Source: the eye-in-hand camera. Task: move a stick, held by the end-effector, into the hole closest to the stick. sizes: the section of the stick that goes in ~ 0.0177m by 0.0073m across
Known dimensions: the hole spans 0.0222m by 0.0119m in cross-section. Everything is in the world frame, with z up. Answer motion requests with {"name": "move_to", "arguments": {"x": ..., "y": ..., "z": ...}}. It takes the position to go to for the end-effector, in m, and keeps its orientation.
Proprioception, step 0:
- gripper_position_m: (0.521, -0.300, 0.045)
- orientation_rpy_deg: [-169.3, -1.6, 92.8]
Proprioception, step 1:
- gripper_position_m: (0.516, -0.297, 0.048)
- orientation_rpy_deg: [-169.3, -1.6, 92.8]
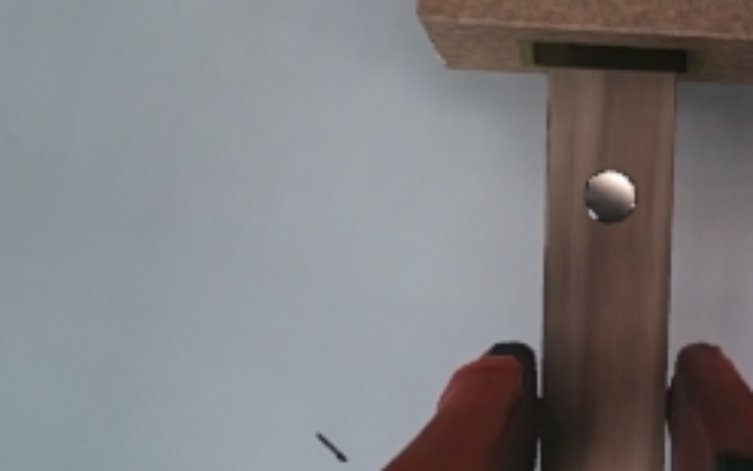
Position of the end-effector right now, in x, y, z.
(0.516, -0.297, 0.048)

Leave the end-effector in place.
{"name": "move_to", "arguments": {"x": 0.516, "y": -0.297, "z": 0.048}}
